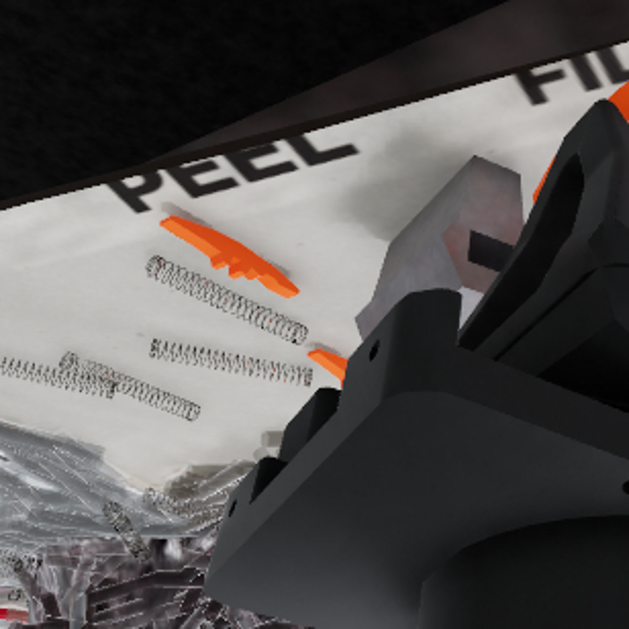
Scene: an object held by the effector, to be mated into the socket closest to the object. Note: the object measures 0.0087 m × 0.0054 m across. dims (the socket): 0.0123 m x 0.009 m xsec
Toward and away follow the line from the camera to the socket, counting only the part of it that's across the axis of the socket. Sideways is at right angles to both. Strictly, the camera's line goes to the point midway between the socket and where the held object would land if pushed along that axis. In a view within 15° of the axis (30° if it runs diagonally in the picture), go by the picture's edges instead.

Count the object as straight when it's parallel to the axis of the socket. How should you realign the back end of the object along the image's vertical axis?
Tilt it down
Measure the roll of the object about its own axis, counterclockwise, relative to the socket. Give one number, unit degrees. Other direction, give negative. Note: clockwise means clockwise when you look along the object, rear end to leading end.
5
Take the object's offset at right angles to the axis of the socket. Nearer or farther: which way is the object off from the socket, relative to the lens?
Farther
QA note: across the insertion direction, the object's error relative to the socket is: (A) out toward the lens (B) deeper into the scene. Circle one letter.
B
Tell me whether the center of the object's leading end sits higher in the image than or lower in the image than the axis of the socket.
Higher
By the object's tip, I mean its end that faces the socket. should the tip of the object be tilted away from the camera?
yes
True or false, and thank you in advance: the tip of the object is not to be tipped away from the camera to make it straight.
False
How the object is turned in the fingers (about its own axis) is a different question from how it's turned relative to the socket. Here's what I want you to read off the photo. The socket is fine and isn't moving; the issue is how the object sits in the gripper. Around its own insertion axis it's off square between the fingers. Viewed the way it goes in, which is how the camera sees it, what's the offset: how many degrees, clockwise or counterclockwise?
10 degrees counterclockwise
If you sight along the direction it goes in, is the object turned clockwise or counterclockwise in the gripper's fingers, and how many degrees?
Counterclockwise, 10 degrees
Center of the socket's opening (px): [491, 253]
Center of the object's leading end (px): [535, 204]
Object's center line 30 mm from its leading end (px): [612, 126]
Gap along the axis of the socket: 18 mm
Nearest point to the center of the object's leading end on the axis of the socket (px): [530, 219]
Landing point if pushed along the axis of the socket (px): [496, 239]
